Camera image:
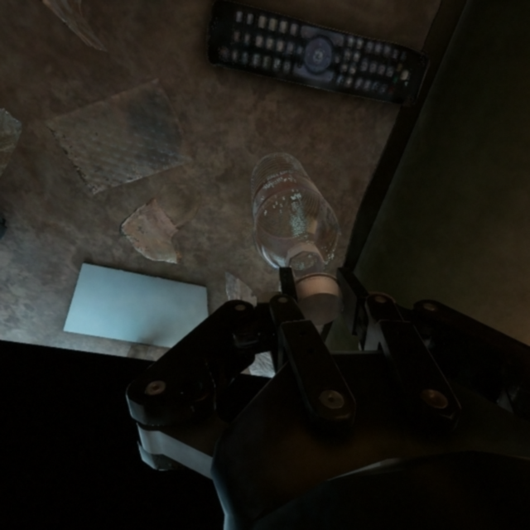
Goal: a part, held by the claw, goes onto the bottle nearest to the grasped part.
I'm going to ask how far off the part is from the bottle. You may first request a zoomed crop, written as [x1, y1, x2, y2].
[260, 220, 370, 330]
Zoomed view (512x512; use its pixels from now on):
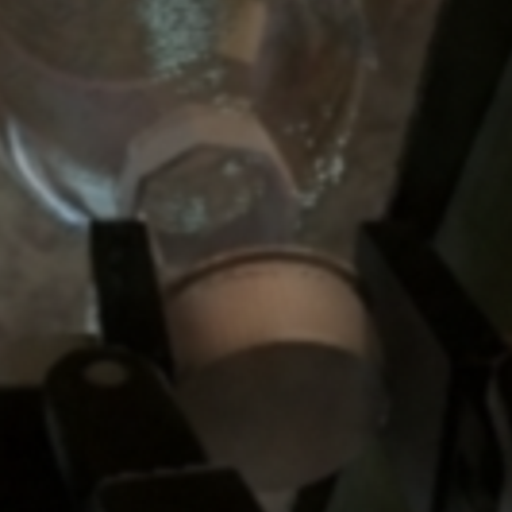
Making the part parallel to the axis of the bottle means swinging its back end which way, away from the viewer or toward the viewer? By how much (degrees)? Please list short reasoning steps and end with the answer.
If it were straight, the part would be seen about 40° from end-on
It's seen about 47° from end-on
Its back end leans 47 - 40 = 7° away from the viewer, so its leading end points toward the viewer
Answer: toward, 7 degrees
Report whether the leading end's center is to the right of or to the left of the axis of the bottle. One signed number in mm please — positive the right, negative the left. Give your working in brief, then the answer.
Leading end at [252, 336], bottle at [211, 218]
Gap along the axis ≈ 27.1 mm
Pushed straight on, it lands at [214, 215]
Its miss has a component of 4.6 px to the right
Scale that way ≈ 7.22 px/mm
Offset = 4.6 / 7.22 = 0.6 mm
Answer: 0.6
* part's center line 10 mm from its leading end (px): [270, 397]
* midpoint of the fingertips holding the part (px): [245, 294]
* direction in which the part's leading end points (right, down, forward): [-0.07, -0.64, 0.76]
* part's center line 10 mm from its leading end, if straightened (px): [269, 389]
